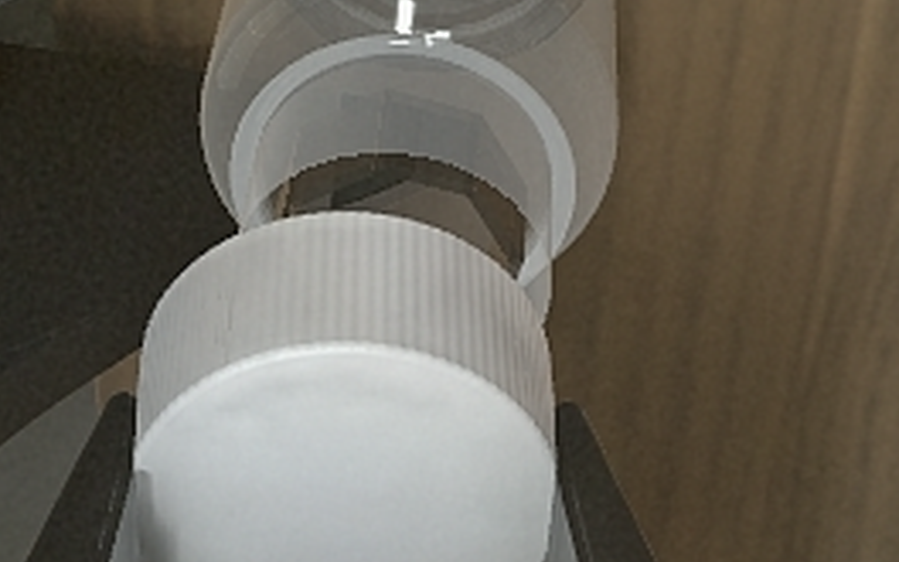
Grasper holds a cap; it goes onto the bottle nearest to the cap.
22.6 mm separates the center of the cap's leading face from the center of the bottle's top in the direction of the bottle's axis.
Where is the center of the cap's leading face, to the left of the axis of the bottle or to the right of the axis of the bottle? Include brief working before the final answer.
Leading end at (346, 373), bottle at (394, 269)
Gap along the axis ≈ 22.6 mm
Pushed straight on, it lands at (364, 225)
Its miss has a component of 34.4 px left
Scale that way ≈ 10.03 px/mm
Offset = 34.4 / 10.03 = 3.4 mm
Final answer: Left

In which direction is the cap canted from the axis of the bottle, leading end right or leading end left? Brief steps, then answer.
Leading end at (346, 373)
10 mm back along its center line: (345, 449)
If it were straight, that would be at (337, 448)
The difference has a component of 8.4 px right
At about 11.48 px/mm, that's 8.4 / 11.48 = 0.7 mm
Its tail end leans asin(0.7 / 10) = 4° that way, so its leading end points left
Final answer: Left

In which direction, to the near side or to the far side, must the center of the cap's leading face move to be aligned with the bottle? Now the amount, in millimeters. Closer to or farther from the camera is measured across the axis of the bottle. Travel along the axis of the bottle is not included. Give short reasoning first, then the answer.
Leading end at (346, 373), bottle at (394, 269)
Gap along the axis ≈ 22.6 mm
Pushed straight on, it lands at (364, 225)
Its miss has a component of 40.5 px to the near side
Scale that way ≈ 7.96 px/mm
Offset = 40.5 / 7.96 = 5.1 mm
Final answer: 5.1 mm to the far side
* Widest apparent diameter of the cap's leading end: 408 px
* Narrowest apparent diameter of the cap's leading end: 307 px
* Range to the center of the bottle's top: 21.4 cm
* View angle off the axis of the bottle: 38°
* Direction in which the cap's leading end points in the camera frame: [-0.02, -0.64, 0.77]
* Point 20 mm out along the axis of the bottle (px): (380, 400)
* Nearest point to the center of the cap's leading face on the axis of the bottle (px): (378, 419)
